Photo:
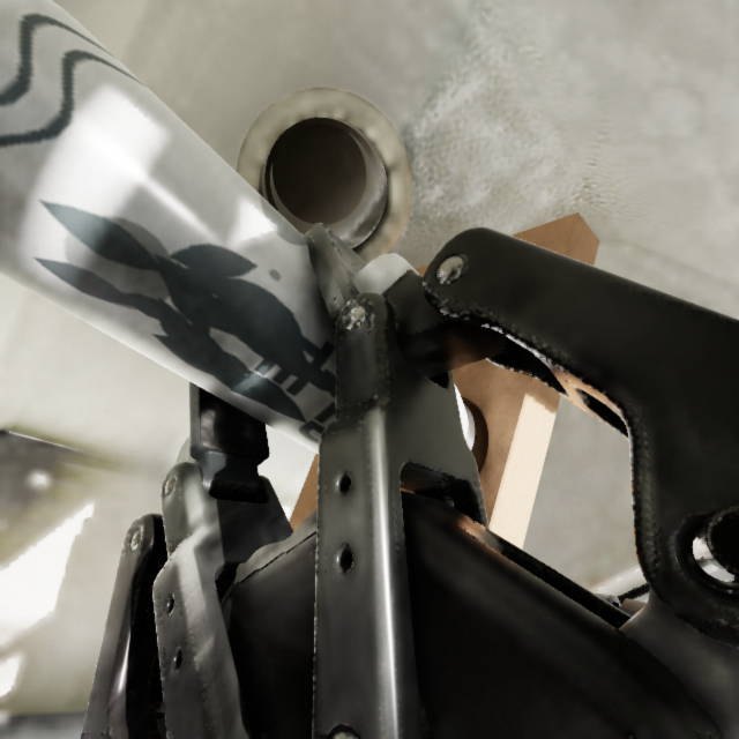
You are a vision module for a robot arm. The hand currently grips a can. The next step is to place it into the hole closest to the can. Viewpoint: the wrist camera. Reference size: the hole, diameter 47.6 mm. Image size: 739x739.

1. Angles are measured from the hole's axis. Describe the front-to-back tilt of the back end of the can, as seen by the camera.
Leaning toward the camera
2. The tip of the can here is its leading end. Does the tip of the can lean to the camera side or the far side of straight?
It leans to the far side, by 2°.
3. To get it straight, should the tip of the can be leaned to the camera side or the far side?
Lean it 2° to the camera side.
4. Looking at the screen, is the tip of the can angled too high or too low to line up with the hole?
Too low
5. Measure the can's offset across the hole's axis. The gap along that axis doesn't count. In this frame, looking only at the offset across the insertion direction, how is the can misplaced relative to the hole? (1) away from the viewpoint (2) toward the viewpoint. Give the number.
2
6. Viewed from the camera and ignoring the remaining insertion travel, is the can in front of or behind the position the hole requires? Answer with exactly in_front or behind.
in_front
